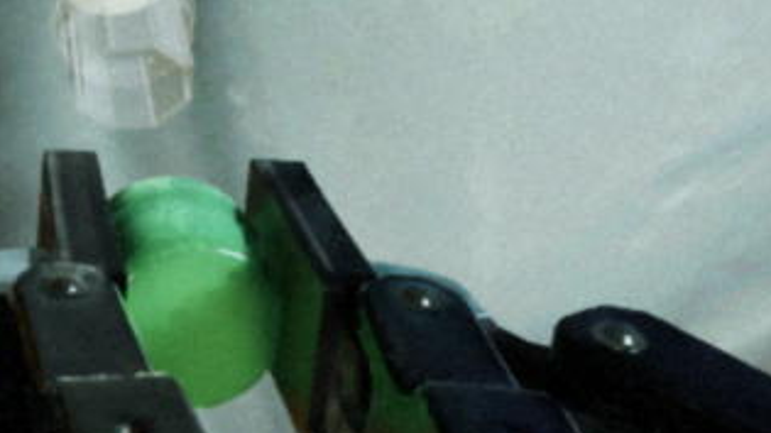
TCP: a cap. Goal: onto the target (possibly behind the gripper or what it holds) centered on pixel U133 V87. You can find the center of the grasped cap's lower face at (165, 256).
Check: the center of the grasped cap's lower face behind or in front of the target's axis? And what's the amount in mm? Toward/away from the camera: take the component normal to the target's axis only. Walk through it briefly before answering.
Leading end at (165, 256), target at (133, 87)
Gap along the axis ≈ 34.3 mm
Pushed straight on, it lands at (137, 87)
Its miss has a component of 1.1 px away from the viewer
Scale that way ≈ 4.35 px/mm
Offset = 1.1 / 4.35 = 0.3 mm
Final answer: behind, 0.3 mm

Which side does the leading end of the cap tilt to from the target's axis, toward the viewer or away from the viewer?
away

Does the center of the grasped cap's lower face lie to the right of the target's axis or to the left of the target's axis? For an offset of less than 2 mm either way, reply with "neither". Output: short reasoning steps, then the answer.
Leading end at (165, 256), target at (133, 87)
Gap along the axis ≈ 34.3 mm
Pushed straight on, it lands at (137, 87)
Its miss has a component of 3.2 px to the right
Scale that way ≈ 6.13 px/mm
Offset = 3.2 / 6.13 = 0.5 mm
Final answer: neither

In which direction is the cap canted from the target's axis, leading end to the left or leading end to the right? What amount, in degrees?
left, 5°

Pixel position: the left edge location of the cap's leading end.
(78, 273)

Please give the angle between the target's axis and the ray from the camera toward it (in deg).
45°

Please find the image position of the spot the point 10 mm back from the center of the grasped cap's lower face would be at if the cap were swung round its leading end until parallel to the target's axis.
(175, 316)

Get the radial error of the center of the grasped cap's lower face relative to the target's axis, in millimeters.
0.6 mm
